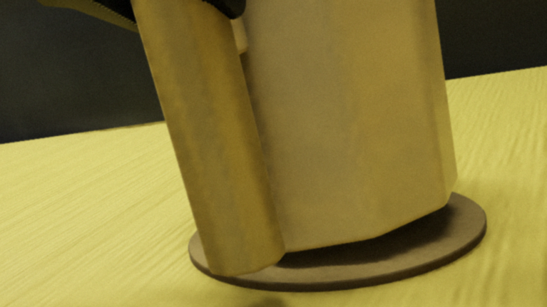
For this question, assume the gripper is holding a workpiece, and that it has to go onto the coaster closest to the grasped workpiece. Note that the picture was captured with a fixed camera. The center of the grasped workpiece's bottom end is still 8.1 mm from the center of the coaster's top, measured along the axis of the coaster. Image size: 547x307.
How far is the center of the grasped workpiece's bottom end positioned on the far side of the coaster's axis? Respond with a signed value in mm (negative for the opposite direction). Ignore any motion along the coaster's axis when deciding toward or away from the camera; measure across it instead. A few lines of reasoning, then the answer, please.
Bottom at (326, 203), coaster at (322, 224)
Gap along the axis ≈ 8.1 mm
Pushed straight on, it lands at (328, 224)
Its miss has a component of 0.4 px toward the camera
Scale that way ≈ 0.91 px/mm
Offset = 0.4 / 0.91 = 0.4 mm
Final answer: -0.4

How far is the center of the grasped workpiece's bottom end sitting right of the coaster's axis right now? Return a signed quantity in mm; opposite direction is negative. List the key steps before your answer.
Bottom at (326, 203), coaster at (322, 224)
Gap along the axis ≈ 8.1 mm
Pushed straight on, it lands at (328, 224)
Its miss has a component of 6.3 px right
Scale that way ≈ 2.9 px/mm
Offset = 6.3 / 2.9 = 2.2 mm
Final answer: 2.2

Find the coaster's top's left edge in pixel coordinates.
(189, 239)

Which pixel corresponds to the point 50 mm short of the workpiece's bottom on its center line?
(297, 68)

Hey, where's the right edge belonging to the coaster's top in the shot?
(482, 206)

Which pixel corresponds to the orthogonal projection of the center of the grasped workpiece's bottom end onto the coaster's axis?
(320, 203)

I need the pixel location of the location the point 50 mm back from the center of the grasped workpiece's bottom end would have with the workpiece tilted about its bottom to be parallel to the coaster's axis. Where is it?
(312, 64)
